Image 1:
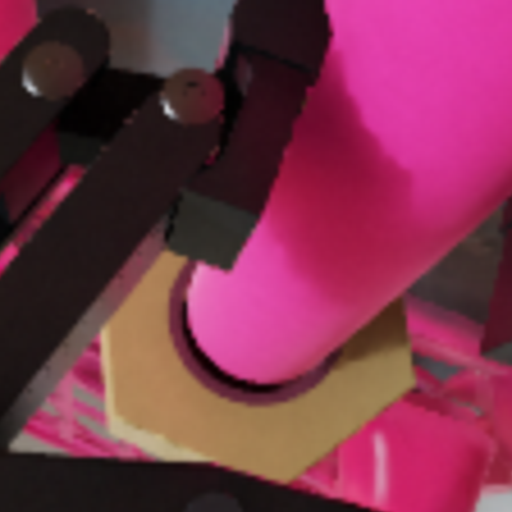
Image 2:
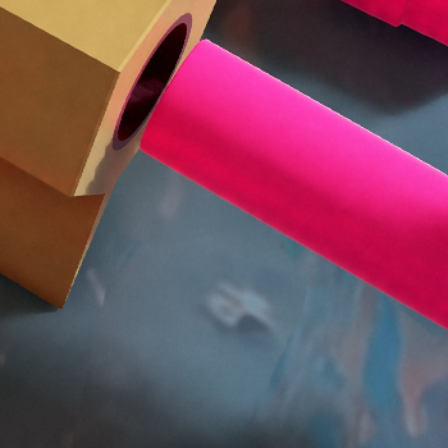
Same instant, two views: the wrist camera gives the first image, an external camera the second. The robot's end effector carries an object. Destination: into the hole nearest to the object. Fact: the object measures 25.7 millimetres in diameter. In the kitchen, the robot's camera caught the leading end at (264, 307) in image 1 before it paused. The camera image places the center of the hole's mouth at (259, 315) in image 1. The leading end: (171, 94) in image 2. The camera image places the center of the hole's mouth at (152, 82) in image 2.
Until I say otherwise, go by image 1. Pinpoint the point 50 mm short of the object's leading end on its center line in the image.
(336, 208)

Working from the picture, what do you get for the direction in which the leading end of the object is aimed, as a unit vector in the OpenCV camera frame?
[-0.17, 0.49, 0.86]

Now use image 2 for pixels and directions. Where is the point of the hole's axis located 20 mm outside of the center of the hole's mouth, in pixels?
(239, 130)

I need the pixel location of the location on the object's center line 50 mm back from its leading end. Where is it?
(391, 220)

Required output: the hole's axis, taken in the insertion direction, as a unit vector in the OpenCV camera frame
[-0.84, -0.50, 0.22]

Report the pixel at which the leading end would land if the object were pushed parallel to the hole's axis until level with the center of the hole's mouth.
(152, 84)

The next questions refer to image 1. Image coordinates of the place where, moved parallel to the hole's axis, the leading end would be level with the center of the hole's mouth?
(260, 312)

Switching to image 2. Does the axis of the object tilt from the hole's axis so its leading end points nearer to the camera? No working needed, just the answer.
yes

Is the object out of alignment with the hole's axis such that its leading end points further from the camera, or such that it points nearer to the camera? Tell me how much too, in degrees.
nearer, 4°

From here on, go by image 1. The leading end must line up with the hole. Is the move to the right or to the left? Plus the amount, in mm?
left, 0.2 mm
